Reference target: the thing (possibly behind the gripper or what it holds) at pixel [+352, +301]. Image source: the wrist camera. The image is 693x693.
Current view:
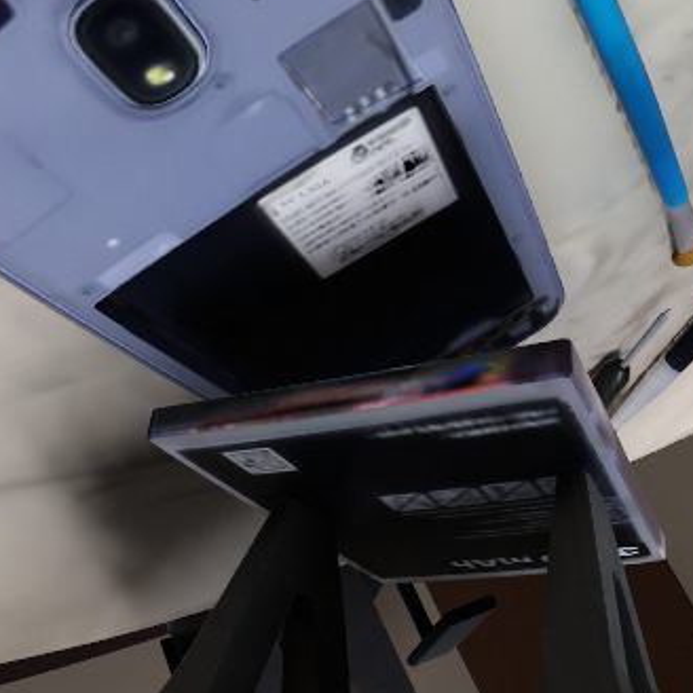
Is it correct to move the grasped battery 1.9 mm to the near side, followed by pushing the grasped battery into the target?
No. That move goes the wrong way. Swing the grasped battery's tail end 27.2° right and 6.5° to the far side, pivoting on its leading end. Turn it 3.4° clockwise, as seen from its tail end. Move the grasped battery 1.9 mm to the far side. Then push it straight in.

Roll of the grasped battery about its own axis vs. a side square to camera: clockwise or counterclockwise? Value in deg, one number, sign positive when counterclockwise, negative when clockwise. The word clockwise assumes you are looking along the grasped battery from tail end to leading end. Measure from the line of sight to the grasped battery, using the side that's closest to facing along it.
+23.0

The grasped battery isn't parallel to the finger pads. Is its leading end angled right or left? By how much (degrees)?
0.2° right
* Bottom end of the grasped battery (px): x=447, y=488
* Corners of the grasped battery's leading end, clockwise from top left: x=149, y=407, x=570, y=334, x=665, y=536, x=384, y=563
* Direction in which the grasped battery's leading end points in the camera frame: [0.06, -0.82, 0.57]
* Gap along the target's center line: 43.1 mm
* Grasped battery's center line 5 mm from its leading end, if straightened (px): x=460, y=514
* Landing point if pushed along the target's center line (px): x=350, y=296
